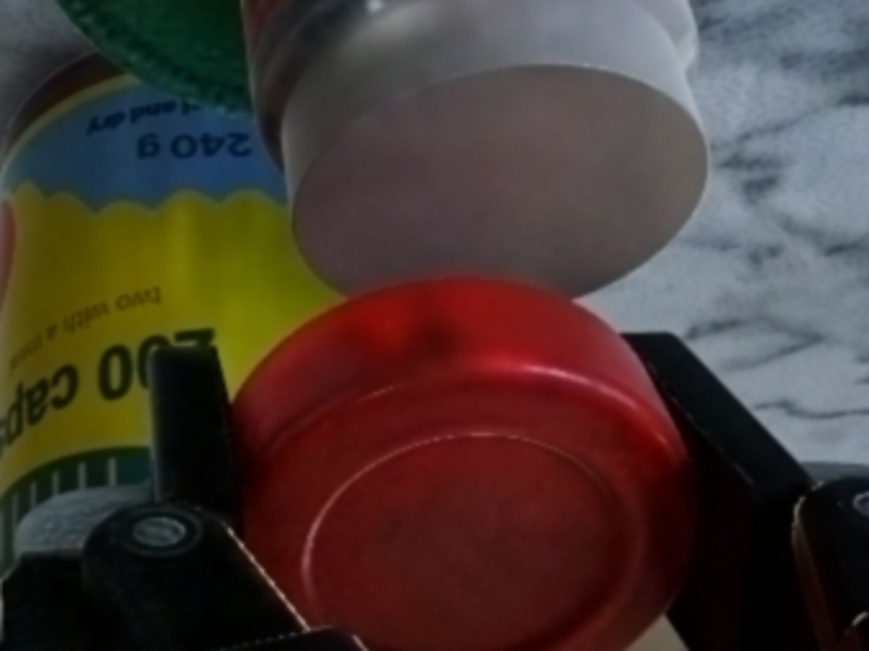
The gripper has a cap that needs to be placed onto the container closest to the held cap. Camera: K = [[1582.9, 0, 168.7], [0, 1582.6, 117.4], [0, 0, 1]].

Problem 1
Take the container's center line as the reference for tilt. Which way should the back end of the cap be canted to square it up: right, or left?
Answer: It should be canted left.
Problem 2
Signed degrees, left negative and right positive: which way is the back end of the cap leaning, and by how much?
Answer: +4°
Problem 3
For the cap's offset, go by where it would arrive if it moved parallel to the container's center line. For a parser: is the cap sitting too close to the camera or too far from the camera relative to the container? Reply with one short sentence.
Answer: It is too far from the camera.
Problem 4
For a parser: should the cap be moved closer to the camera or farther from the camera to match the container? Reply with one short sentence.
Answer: It should be moved closer to the camera.
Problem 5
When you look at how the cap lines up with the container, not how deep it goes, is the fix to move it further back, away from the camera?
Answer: No
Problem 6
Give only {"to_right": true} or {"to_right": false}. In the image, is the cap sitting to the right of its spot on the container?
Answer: {"to_right": false}
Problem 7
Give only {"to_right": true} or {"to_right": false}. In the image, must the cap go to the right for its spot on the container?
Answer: {"to_right": true}
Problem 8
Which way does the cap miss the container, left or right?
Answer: left
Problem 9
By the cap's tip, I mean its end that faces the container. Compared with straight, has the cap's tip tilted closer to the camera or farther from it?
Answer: Farther from the camera.
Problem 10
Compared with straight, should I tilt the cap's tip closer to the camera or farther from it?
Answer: Closer to the camera.
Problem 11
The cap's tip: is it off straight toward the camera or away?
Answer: Away, by 20°.
